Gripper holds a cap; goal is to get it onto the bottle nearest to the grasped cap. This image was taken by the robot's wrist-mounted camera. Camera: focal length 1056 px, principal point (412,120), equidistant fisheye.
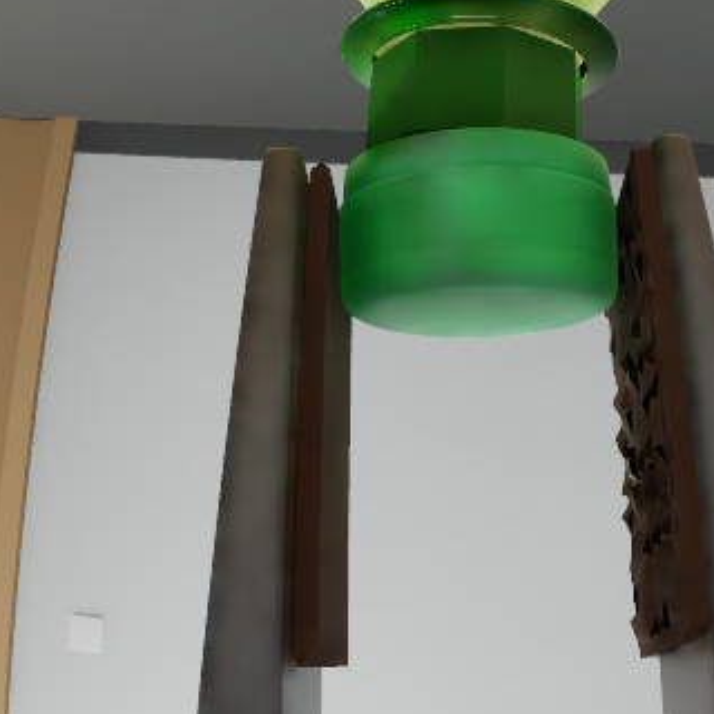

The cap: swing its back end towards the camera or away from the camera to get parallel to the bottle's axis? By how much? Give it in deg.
0 deg
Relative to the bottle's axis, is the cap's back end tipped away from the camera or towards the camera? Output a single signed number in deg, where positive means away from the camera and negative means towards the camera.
0
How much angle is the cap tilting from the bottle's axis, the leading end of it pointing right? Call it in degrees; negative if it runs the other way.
-4
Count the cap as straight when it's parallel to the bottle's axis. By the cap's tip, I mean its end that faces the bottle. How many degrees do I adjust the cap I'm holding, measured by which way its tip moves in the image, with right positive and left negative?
4°
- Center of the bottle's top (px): (476,167)
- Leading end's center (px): (476,178)
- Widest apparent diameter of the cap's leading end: 265 px
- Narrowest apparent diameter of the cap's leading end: 91 px
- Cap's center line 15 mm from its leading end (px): (480,311)
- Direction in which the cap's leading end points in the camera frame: [-0.01, -0.92, 0.39]
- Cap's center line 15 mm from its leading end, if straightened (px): (471,311)
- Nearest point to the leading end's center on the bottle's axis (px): (476,179)
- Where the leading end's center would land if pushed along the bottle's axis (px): (476,166)
